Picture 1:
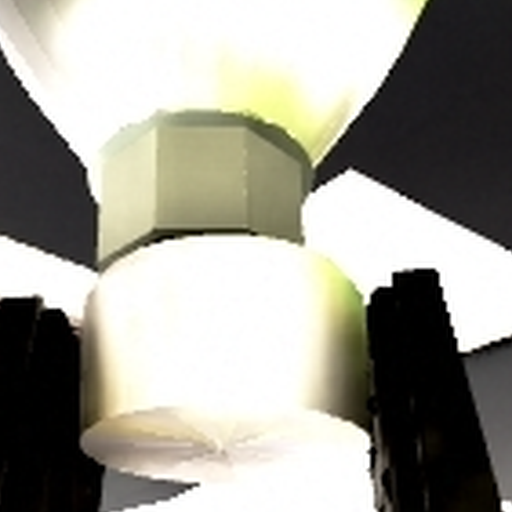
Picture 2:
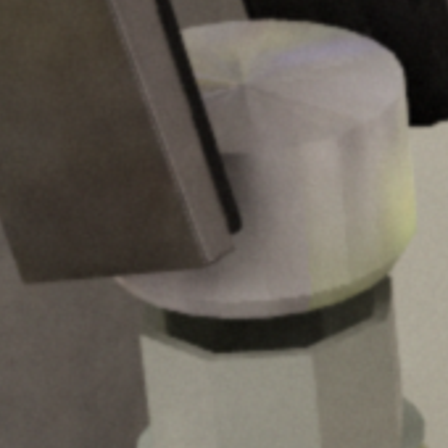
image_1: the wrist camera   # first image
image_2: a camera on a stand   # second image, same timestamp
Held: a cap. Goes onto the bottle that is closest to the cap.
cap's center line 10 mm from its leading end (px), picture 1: [224, 386]
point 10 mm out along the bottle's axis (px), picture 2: [254, 201]
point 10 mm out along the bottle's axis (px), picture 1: [202, 366]
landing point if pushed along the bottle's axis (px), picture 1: [223, 266]

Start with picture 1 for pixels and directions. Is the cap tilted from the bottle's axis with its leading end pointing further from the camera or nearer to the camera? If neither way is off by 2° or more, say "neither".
nearer

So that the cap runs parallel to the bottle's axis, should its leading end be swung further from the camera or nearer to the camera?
further
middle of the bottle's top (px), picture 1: [202, 282]
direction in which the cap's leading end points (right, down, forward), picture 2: [0.11, 0.90, 0.43]
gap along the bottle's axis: 3.4 mm
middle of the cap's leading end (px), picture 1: [223, 295]
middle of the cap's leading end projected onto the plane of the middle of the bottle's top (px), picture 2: [259, 286]
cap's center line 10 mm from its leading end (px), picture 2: [248, 150]
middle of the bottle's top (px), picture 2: [265, 304]

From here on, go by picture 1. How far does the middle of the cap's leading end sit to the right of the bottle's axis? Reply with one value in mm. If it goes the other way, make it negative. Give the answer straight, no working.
2.3

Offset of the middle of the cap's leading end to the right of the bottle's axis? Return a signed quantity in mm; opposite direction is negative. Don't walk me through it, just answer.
2.3

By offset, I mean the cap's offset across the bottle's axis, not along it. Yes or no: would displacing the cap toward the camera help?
No

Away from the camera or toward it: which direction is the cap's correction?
Away from the camera.
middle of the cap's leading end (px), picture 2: [255, 251]

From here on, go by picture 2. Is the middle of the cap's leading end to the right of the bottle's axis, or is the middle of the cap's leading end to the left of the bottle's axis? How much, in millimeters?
0.4 mm left
